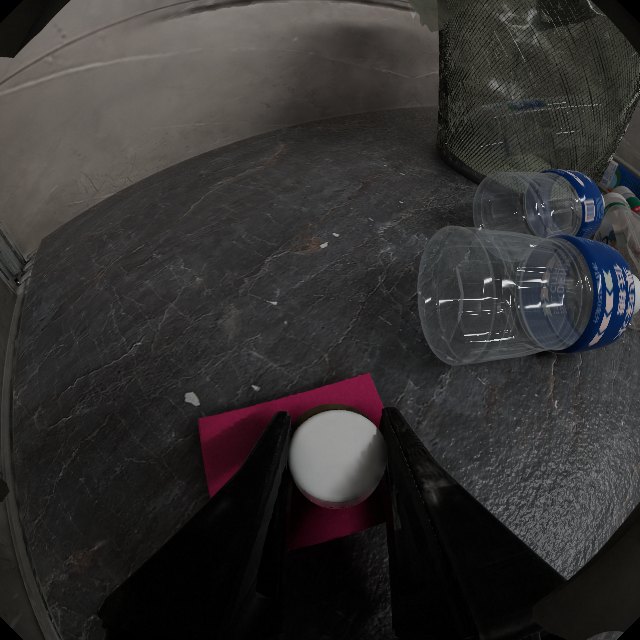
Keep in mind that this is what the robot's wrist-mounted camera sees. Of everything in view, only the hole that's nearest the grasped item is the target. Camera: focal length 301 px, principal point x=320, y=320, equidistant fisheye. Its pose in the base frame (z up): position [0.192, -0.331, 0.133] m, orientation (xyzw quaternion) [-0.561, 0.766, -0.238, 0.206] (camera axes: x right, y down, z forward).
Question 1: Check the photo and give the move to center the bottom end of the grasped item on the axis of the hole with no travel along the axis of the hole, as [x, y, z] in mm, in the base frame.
[8.1, -1.0, 0.0]
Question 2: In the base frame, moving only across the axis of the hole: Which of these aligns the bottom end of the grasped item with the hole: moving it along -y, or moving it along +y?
-y
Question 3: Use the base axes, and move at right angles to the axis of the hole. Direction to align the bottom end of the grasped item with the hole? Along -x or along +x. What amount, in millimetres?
+x, 8.1 mm
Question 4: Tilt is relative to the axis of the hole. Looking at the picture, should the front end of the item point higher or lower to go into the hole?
higher
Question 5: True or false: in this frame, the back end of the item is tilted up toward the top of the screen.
True
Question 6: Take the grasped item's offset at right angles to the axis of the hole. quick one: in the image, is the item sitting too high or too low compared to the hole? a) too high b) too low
b
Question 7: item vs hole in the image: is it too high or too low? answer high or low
low
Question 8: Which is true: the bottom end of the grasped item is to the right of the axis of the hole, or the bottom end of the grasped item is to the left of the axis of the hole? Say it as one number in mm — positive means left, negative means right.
-1.4
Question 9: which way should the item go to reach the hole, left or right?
left
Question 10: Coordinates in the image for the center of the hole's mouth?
x=333, y=448
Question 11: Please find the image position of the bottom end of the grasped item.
x=337, y=466
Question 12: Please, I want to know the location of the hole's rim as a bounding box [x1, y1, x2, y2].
[290, 409, 375, 490]
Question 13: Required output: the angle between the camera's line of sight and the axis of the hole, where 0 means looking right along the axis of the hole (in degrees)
12°
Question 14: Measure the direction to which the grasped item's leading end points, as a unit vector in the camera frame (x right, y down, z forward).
[0.04, 0.67, 0.74]
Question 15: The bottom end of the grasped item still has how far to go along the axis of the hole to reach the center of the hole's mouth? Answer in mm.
Can't tell exactly from nearly end-on: about 0 to 11 mm. A side view would help.
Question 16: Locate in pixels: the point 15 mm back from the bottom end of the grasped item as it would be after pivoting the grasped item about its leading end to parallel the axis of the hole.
x=337, y=458
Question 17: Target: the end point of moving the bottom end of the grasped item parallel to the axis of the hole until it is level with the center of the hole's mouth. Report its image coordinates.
x=337, y=469
